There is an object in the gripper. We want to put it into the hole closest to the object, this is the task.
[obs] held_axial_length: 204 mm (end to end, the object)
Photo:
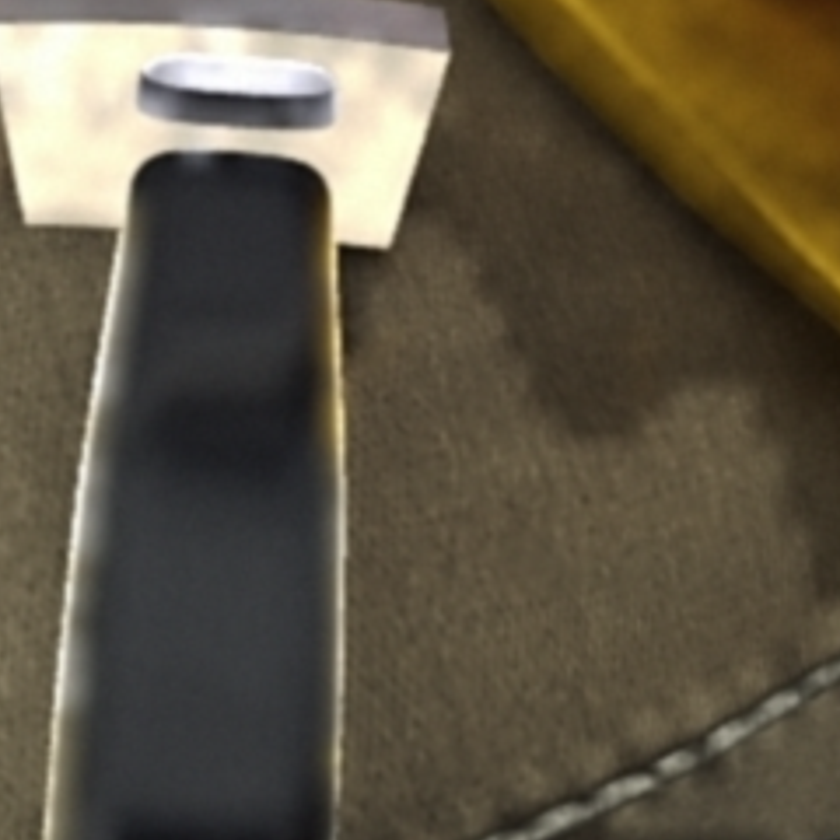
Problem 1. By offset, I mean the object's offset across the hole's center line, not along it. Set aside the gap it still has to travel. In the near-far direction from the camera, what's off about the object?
It's too far from the camera.
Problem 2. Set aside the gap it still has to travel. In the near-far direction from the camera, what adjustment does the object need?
Move it nearer the camera.
